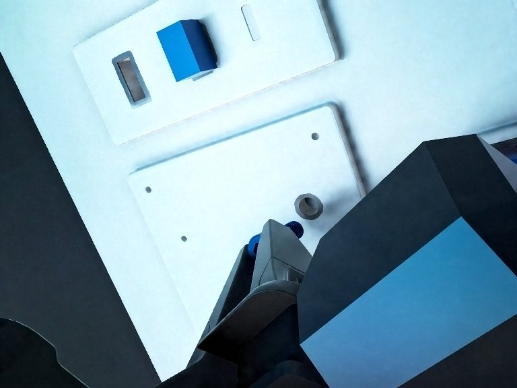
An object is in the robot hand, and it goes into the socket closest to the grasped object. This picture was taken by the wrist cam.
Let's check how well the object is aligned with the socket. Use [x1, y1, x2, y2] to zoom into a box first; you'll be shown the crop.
[250, 180, 350, 280]
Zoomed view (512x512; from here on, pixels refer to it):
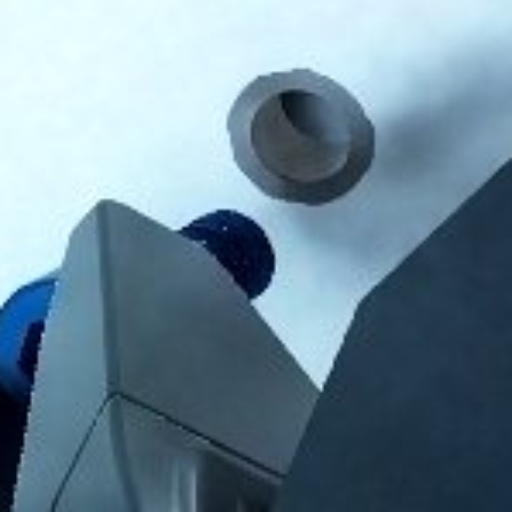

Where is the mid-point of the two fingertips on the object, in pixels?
(85, 311)

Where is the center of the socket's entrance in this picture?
(299, 137)

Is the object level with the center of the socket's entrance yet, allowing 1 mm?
no

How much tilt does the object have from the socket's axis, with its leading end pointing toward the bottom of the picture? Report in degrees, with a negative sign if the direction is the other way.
6

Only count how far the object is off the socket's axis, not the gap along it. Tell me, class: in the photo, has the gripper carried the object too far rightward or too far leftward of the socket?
It has carried it too far leftward.

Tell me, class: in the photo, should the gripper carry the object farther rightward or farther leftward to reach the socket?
It should carry it farther rightward.

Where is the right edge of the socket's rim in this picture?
(350, 144)

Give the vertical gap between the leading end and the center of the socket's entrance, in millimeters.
11

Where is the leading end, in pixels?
(231, 255)

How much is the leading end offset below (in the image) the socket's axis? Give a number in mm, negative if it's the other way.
7

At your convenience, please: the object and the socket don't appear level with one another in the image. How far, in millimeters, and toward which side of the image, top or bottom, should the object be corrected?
Toward the top, 7 mm

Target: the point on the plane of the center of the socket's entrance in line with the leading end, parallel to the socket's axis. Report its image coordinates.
(264, 205)

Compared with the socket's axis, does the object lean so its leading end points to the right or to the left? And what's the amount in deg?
12 degrees right

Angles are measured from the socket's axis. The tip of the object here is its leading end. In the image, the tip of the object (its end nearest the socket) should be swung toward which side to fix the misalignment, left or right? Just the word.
left
